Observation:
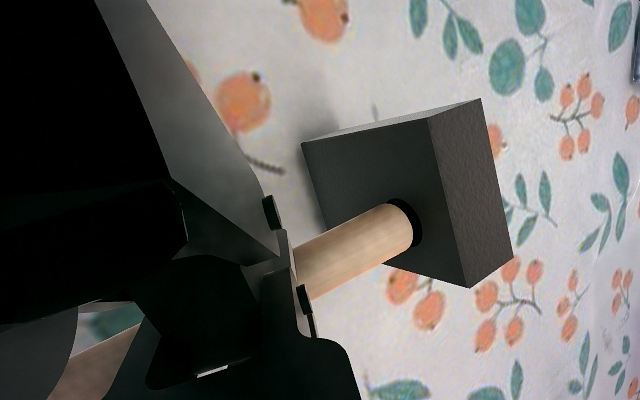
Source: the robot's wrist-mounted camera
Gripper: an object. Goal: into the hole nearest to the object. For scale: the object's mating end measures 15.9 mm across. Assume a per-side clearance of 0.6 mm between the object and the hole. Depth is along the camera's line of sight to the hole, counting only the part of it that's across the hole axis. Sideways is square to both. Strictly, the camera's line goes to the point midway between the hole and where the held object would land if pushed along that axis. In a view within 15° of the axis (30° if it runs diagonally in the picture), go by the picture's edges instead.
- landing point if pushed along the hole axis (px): [407, 219]
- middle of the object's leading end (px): [402, 222]
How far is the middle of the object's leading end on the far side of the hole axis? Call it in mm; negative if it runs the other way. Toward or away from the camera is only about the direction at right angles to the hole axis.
-3.2
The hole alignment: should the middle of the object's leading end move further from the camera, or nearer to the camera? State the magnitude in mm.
3.2 mm further
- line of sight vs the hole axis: 54°
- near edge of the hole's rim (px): [417, 215]
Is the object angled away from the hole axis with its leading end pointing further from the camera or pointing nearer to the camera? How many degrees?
4° nearer
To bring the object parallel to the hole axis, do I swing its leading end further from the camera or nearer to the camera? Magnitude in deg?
4° further
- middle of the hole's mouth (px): [402, 223]
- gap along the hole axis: 2.3 mm
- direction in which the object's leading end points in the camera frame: [0.85, -0.37, 0.38]
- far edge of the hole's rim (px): [388, 229]
